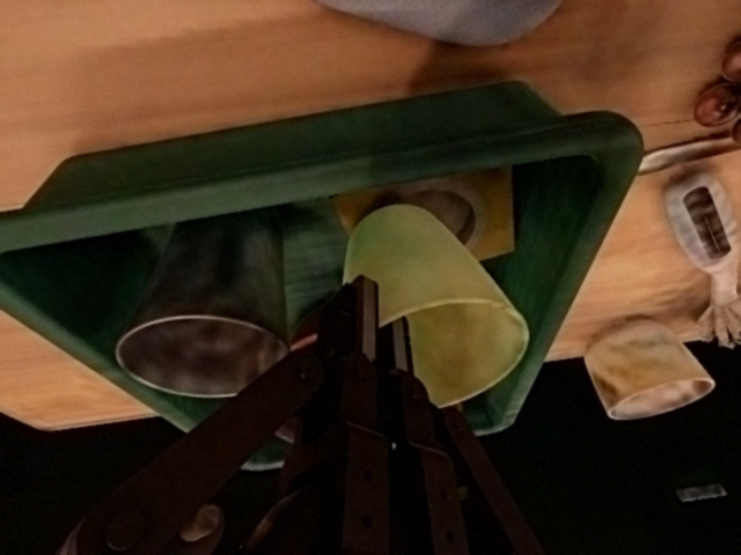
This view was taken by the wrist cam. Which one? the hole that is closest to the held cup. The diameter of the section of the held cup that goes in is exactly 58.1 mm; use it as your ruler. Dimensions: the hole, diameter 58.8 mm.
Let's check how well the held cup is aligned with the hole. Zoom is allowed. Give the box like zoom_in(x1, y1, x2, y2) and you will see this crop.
zoom_in(230, 140, 520, 430)
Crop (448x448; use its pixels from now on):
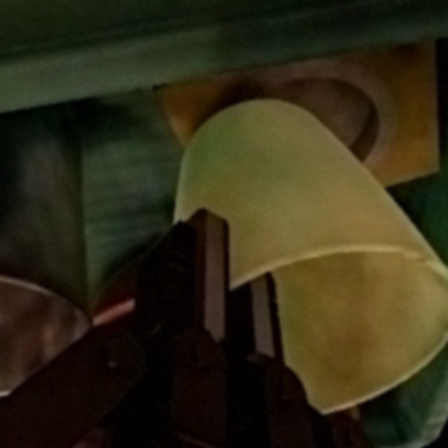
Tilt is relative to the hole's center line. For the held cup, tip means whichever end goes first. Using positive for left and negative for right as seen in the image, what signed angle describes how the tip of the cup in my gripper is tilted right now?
4°
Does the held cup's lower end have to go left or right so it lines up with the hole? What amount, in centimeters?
Right, 1.81 cm
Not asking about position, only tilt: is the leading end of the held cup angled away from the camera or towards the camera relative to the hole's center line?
Away
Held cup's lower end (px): (253, 158)
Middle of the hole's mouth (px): (300, 142)
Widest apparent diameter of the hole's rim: 161 px
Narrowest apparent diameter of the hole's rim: 113 px
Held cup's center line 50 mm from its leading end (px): (287, 259)
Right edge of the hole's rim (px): (379, 120)
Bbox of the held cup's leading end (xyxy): [182, 97, 323, 210]
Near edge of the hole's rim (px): (287, 81)
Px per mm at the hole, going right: 2.7
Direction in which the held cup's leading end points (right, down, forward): [-0.16, -0.68, 0.71]
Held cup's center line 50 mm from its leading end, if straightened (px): (279, 269)
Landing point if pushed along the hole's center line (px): (251, 149)
